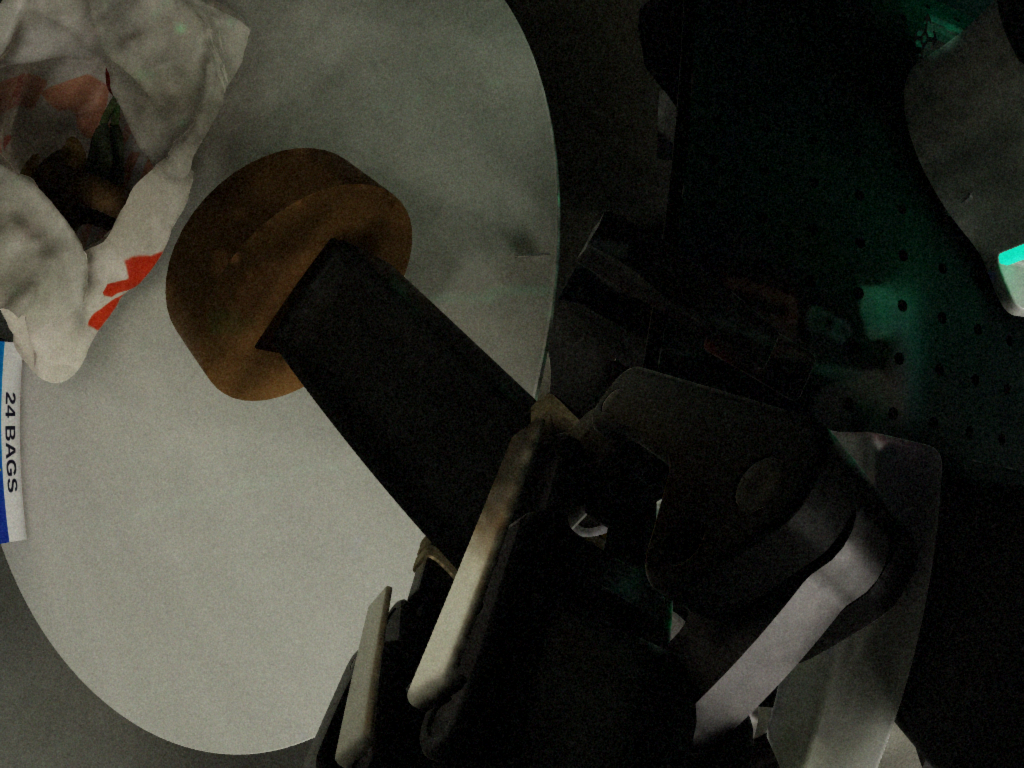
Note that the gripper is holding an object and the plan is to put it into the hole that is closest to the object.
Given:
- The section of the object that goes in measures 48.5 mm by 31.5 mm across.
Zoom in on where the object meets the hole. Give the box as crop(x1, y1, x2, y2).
crop(240, 110, 710, 580)
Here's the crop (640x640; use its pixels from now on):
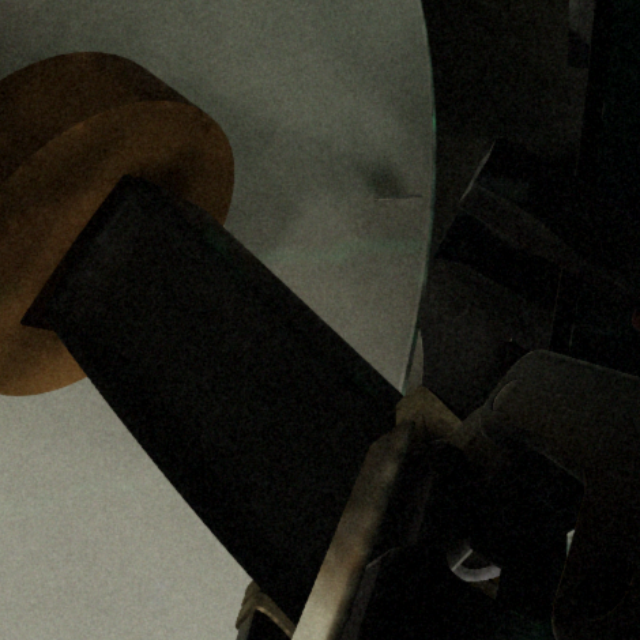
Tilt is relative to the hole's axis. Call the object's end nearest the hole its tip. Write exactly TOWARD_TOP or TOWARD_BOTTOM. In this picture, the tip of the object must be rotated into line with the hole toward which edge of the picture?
TOWARD_BOTTOM
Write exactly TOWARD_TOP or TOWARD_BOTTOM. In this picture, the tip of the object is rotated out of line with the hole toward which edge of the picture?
TOWARD_TOP
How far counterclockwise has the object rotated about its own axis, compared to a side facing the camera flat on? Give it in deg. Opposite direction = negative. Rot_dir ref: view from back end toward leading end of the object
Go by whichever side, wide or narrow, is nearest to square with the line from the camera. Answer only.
20
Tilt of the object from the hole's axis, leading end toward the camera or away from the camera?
Away
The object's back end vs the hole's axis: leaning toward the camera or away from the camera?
Toward
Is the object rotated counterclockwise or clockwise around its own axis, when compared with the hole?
Counterclockwise
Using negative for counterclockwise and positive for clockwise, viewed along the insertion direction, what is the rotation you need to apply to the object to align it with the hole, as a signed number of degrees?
+4°
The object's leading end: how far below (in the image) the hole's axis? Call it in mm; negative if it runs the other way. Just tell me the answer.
-4.8
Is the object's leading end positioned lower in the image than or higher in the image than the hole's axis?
Higher
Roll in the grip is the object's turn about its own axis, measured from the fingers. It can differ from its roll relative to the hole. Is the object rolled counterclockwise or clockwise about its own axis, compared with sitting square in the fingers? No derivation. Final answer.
Clockwise
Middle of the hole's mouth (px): (104, 262)
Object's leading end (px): (119, 254)
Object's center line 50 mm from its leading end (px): (221, 367)
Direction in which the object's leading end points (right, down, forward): [-0.69, -0.65, 0.31]
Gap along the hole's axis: 2.1 mm
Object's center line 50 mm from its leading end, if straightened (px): (233, 365)
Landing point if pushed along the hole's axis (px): (115, 250)
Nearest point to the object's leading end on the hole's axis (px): (108, 266)
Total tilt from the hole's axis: 6 degrees
